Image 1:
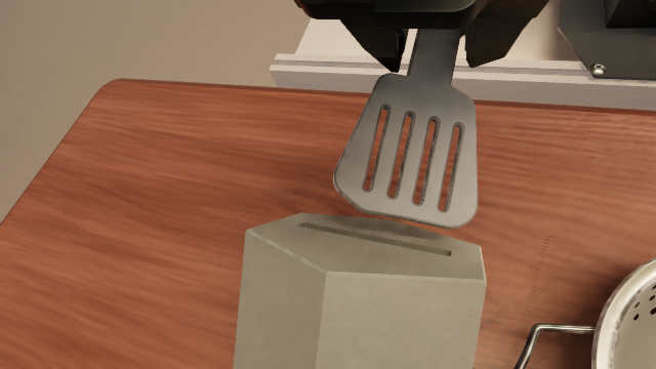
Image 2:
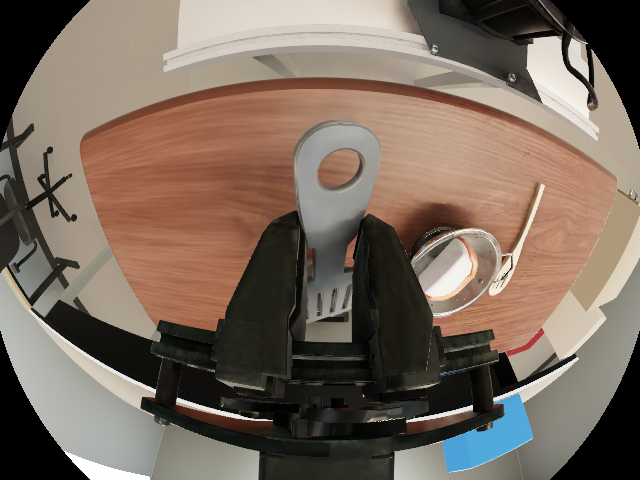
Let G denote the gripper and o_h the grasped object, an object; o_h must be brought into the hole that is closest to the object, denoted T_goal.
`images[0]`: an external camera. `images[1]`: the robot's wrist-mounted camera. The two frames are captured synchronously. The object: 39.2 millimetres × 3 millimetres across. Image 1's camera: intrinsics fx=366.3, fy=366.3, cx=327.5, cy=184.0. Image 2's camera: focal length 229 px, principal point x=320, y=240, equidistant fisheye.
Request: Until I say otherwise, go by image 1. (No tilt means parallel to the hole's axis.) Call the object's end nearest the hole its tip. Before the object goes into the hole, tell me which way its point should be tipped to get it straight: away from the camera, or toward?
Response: Away
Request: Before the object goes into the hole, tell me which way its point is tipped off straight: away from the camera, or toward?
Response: Toward
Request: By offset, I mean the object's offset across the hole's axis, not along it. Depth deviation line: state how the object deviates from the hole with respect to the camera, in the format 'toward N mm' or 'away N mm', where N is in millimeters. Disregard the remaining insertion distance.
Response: toward 1.9 mm
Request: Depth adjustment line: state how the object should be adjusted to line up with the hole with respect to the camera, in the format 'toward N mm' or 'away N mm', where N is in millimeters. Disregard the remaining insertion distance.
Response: away 1.9 mm
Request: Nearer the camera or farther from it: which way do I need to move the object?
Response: Farther from it.
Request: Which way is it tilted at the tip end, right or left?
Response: left
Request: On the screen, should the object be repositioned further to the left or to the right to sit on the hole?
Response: It should be repositioned further to the left.
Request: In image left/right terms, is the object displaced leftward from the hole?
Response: No
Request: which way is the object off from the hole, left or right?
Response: right
